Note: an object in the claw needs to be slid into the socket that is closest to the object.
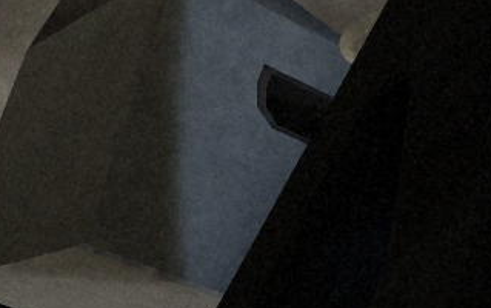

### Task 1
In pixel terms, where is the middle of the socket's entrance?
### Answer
(303, 112)
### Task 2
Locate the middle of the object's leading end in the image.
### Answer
(356, 62)
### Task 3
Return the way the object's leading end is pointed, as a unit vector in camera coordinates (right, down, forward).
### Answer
[-0.53, 0.30, 0.79]
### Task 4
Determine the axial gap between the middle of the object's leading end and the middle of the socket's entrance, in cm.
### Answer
1.06
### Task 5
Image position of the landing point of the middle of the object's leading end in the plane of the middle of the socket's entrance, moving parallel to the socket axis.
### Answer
(294, 85)
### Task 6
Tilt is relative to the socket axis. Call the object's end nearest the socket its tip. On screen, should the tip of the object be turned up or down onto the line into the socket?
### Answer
up
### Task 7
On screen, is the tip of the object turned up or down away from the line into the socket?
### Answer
down
